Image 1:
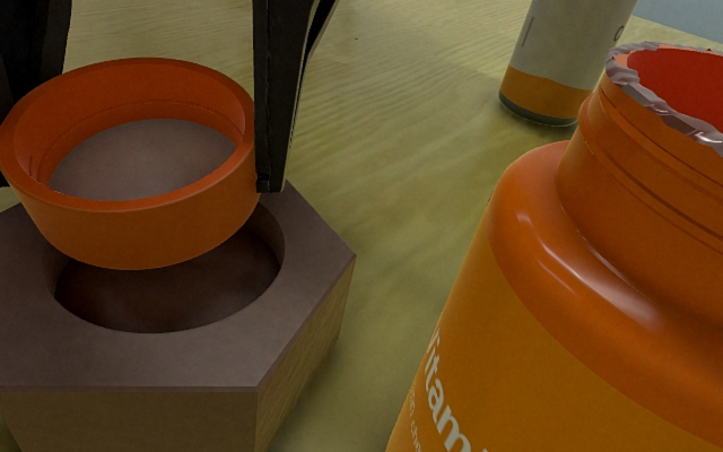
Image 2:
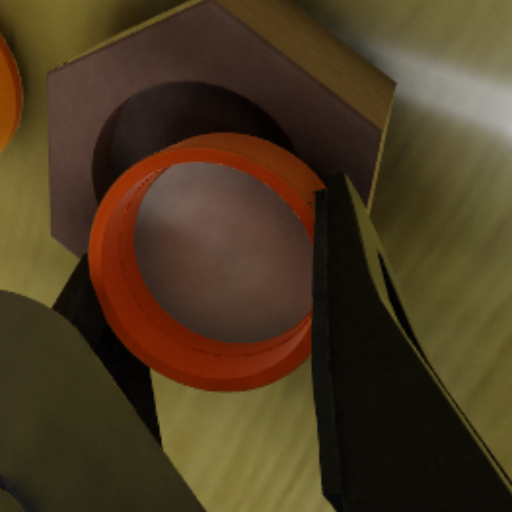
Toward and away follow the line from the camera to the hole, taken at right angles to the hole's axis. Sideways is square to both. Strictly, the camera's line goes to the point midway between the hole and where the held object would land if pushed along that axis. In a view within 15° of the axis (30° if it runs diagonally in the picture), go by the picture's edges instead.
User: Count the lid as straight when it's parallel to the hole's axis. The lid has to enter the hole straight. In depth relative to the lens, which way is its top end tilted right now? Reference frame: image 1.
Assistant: Toward the lens

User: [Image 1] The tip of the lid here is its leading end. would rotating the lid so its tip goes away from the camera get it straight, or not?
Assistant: no

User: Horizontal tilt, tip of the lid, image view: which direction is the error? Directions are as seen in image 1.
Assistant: Right

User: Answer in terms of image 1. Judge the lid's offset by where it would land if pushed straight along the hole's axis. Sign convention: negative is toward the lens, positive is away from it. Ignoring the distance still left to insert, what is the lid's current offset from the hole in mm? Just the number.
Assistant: 13.2

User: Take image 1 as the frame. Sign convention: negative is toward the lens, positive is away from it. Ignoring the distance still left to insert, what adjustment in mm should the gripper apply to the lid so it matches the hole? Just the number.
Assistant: -13.2

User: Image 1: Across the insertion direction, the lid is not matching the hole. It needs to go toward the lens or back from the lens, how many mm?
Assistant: Toward the lens, 13.2 mm.

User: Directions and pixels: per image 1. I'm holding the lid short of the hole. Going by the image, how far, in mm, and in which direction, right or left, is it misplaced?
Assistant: 2.3 mm, left

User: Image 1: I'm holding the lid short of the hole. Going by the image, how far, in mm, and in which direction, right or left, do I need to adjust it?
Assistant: 2.3 mm, right
